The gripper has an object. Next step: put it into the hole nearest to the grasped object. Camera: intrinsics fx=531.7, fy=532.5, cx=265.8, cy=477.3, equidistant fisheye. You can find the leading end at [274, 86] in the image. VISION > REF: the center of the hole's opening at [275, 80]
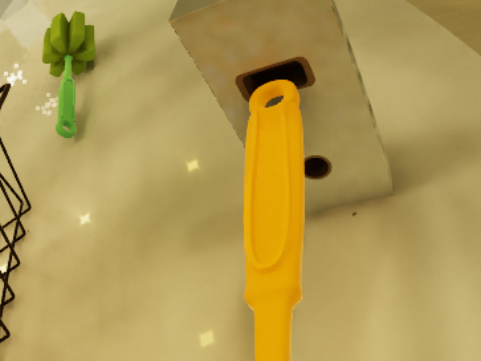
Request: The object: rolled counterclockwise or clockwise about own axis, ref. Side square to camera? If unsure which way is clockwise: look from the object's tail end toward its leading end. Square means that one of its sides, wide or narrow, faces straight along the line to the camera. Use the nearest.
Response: Counterclockwise

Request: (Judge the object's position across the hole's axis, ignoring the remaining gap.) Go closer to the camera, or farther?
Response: Closer.

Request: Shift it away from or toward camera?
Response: Toward

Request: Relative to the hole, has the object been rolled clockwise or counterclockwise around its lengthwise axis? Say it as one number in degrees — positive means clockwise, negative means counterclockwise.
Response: 0

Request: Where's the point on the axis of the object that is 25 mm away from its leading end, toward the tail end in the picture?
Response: [274, 120]

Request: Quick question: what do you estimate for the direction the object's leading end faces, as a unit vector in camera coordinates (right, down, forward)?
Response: [0.01, -0.95, 0.31]

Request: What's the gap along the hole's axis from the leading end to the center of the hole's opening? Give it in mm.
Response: 1.4 mm

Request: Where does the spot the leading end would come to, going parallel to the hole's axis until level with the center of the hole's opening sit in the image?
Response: [274, 84]

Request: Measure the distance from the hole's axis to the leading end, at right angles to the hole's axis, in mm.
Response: 2.0
